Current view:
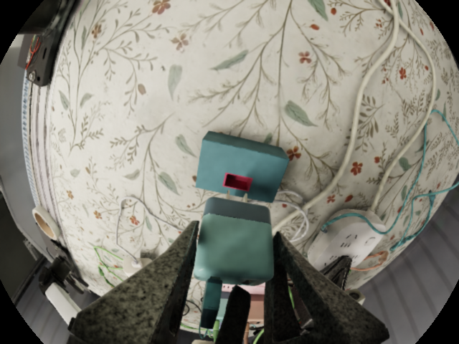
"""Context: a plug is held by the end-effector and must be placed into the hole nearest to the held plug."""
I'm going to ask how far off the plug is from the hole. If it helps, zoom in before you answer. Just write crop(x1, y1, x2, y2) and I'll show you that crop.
crop(180, 160, 290, 270)
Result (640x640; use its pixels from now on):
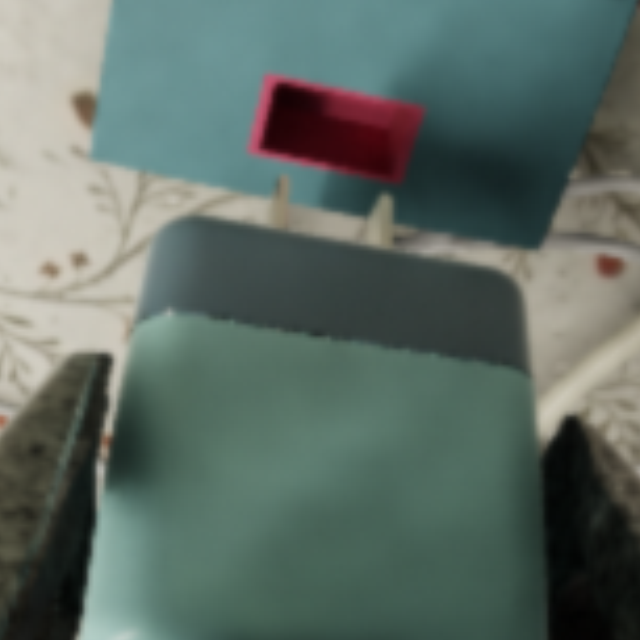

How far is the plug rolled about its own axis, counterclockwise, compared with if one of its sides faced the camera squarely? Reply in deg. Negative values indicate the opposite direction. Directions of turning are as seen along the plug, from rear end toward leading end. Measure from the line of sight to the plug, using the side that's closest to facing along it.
-12.6

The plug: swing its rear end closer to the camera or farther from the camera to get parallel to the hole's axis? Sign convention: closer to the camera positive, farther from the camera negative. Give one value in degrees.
+16.4

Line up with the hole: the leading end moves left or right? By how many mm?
0.5 mm right

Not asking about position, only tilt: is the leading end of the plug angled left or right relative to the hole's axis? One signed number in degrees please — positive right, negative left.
+0.9
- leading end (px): (330, 194)
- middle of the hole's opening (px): (335, 130)
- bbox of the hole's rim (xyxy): [258, 80, 413, 177]
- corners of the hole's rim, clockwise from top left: (275, 80), (413, 110), (392, 177), (258, 149)
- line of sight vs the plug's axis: 49.7°
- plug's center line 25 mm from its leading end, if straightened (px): (325, 326)
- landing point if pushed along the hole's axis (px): (331, 137)
